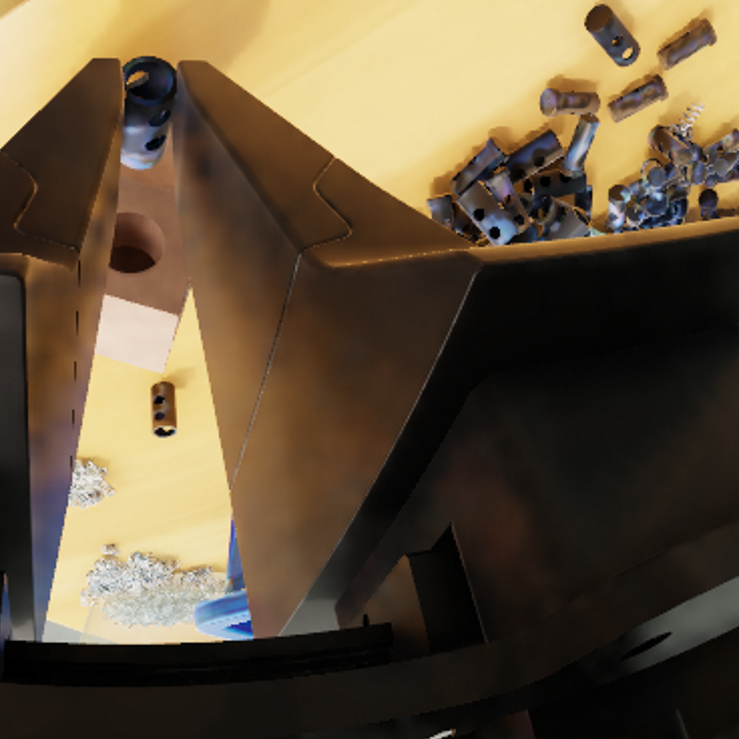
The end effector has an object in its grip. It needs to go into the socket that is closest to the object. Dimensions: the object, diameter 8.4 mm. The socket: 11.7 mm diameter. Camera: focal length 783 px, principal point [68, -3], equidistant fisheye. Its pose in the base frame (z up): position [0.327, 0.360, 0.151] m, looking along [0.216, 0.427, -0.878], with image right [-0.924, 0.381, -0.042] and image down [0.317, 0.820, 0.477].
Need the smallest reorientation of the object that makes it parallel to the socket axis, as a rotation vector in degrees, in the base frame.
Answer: [8, -3, 0]

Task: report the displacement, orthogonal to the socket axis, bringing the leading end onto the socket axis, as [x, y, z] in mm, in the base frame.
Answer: [1.5, 1.3, 8.7]

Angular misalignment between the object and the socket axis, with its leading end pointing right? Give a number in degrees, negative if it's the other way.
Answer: -0.9

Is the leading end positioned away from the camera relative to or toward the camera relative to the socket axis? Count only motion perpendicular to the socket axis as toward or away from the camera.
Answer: Away

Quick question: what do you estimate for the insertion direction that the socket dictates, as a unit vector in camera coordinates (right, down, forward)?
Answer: [0.00, 0.76, 0.65]

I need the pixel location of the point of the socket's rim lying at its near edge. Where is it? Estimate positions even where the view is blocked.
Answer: [125, 273]

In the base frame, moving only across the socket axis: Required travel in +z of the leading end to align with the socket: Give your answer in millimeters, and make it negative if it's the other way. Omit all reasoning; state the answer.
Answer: +8.7

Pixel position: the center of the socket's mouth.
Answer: [129, 241]

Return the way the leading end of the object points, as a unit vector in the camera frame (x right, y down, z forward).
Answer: [0.00, 0.66, 0.75]

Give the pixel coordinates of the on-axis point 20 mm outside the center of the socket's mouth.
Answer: [137, 168]

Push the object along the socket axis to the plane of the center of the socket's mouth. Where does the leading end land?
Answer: [133, 197]

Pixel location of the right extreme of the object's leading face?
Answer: [166, 149]

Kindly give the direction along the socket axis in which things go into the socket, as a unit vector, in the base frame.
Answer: [0.38, 0.90, -0.21]

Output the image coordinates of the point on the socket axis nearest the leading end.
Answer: [134, 192]

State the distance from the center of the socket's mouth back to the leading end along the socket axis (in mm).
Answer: 13.9 mm

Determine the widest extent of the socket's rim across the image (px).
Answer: 72 px

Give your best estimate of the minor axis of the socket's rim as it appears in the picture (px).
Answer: 60 px

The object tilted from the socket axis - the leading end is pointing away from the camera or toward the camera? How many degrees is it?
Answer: Away, 8.3°

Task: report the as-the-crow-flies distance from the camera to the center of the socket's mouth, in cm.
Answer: 12.9 cm
